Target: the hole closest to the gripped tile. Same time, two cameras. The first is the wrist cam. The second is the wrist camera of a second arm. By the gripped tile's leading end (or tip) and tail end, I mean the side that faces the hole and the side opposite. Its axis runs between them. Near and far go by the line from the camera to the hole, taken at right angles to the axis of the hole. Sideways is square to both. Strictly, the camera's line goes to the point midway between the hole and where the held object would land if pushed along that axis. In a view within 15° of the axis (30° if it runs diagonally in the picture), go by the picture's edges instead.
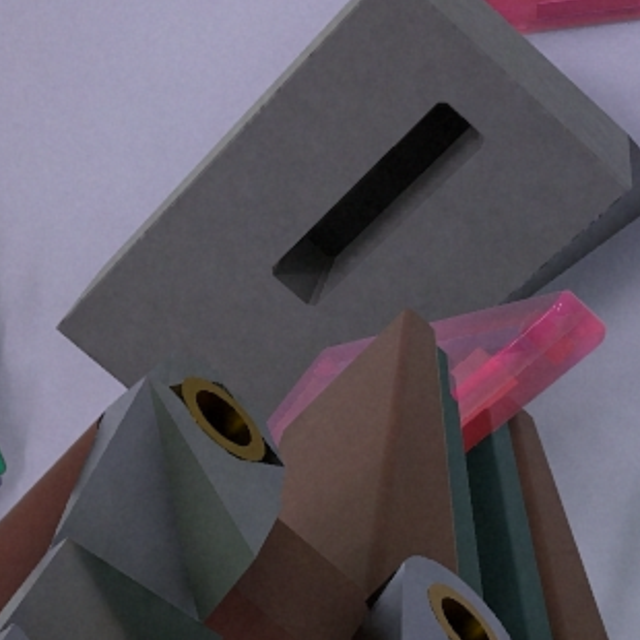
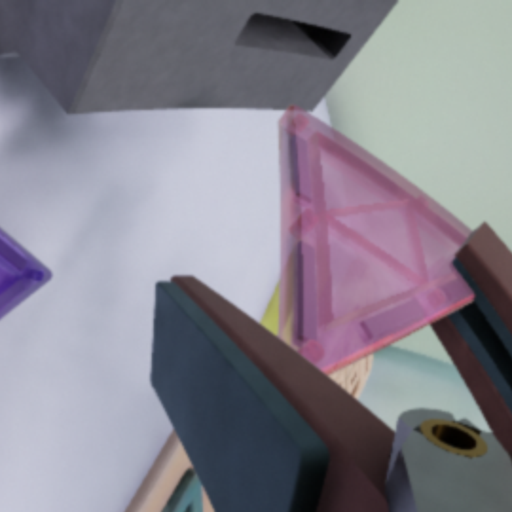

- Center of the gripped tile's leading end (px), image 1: (338, 361)
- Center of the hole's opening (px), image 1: (374, 208)
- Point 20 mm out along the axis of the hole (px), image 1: (352, 265)
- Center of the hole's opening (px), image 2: (298, 38)
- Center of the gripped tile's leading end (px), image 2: (285, 112)
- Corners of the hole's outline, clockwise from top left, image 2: (252, 12), (352, 34), (333, 60), (232, 45)
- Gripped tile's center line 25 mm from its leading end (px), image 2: (359, 200)
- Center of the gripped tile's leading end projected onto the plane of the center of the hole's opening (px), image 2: (238, 62)
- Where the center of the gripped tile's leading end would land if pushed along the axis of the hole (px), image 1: (357, 308)
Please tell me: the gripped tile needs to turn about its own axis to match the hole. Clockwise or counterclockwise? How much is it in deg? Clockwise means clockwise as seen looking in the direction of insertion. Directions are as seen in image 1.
1° counterclockwise
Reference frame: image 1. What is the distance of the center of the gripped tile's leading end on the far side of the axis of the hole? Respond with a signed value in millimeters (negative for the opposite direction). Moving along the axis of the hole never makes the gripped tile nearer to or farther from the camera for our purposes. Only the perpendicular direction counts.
17
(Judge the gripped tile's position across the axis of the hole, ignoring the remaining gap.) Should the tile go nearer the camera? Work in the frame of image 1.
Yes
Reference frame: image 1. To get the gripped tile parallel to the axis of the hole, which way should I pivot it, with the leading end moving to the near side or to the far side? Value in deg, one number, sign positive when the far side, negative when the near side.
-1
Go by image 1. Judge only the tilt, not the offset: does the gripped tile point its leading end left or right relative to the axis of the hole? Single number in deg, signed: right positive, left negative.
1
